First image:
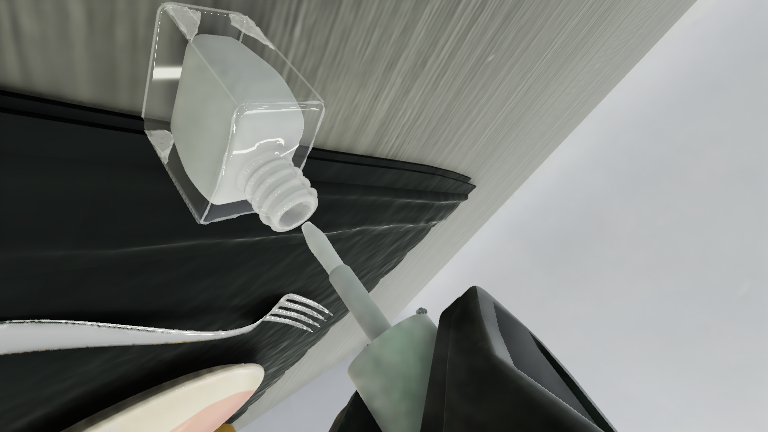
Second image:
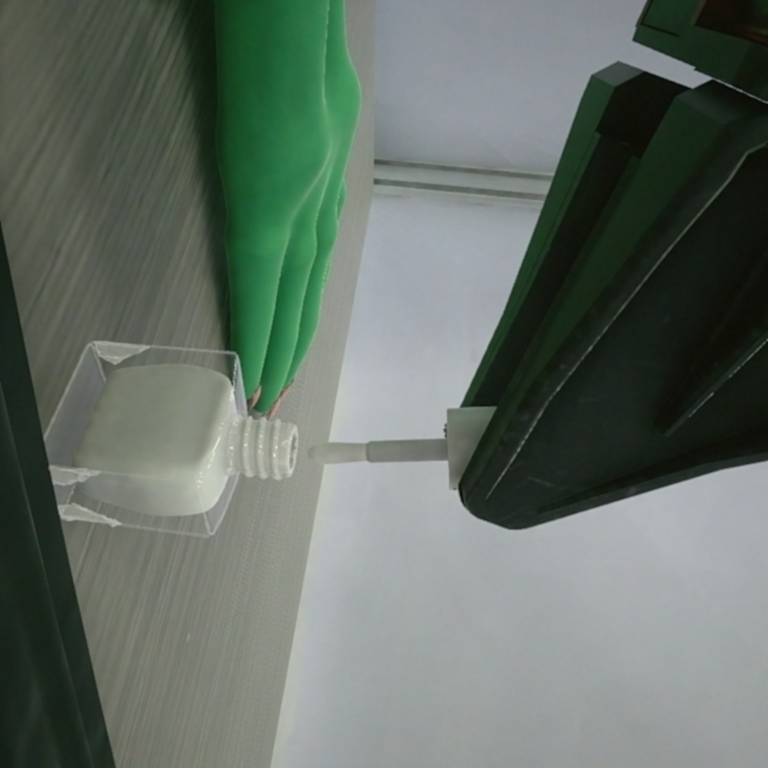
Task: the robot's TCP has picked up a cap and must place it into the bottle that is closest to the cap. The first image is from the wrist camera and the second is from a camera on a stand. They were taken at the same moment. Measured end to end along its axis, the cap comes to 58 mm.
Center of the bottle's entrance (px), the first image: (296, 215)
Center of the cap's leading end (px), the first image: (306, 225)
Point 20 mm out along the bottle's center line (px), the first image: (356, 298)
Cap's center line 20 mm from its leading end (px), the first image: (363, 309)
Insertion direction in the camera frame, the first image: [-0.60, -0.74, 0.31]
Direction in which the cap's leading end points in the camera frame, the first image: [-0.57, -0.69, 0.44]
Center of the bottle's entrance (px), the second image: (293, 451)
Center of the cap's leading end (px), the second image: (308, 453)
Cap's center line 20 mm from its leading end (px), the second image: (411, 450)
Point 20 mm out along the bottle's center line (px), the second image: (395, 462)
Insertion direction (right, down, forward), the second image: [-0.99, -0.10, 0.05]
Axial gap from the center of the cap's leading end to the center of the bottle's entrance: 2.9 mm
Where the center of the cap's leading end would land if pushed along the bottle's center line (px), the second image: (293, 452)
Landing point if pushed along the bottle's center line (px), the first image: (298, 214)
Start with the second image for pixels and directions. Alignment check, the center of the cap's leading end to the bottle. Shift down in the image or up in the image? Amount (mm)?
0.2 mm up
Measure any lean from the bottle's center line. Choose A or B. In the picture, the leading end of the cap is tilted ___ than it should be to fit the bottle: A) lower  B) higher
A
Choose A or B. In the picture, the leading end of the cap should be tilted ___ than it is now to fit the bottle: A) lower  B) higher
B
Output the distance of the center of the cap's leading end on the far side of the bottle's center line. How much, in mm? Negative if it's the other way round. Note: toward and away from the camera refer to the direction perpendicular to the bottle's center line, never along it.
0.4
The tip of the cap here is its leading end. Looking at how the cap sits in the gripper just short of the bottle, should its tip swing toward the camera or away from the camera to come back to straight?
Its tip should swing 2.0° toward the camera.
